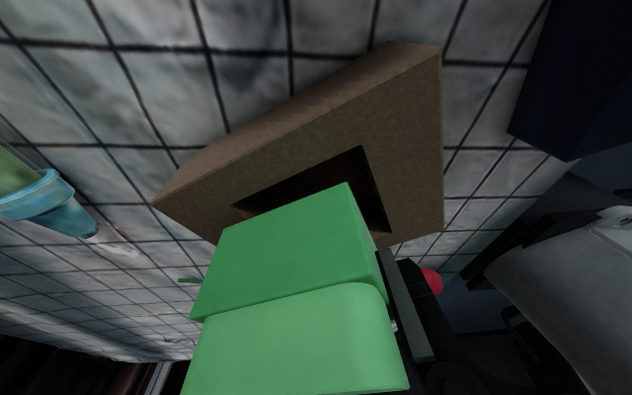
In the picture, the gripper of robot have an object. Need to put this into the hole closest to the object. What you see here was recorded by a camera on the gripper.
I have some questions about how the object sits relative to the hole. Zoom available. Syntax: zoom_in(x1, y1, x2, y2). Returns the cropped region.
zoom_in(150, 45, 500, 395)
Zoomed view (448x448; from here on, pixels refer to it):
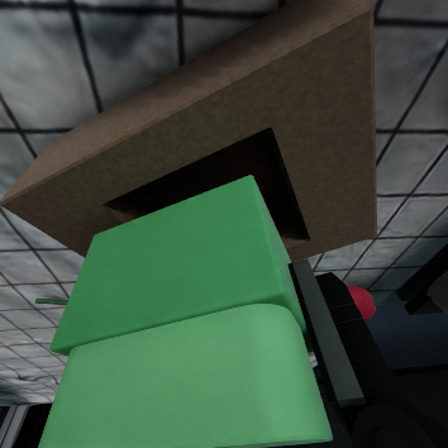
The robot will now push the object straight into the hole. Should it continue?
No. Shift the object 7.0 mm right and 6.8 mm closer to the camera. Then guide it straight in.
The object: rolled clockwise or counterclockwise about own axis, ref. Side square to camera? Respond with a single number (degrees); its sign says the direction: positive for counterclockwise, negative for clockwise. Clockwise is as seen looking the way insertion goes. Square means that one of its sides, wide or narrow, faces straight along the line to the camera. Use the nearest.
25
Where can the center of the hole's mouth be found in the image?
[219, 224]
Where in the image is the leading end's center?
[205, 253]
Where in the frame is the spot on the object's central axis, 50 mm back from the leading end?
[210, 413]
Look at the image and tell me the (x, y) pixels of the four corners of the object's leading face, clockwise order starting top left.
[93, 234], [251, 173], [294, 268], [178, 299]
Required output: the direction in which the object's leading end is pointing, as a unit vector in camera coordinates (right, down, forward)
[-0.05, -0.67, 0.74]
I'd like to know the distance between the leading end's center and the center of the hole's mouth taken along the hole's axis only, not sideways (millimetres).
9.0 mm
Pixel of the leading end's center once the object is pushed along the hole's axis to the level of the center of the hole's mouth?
[204, 236]
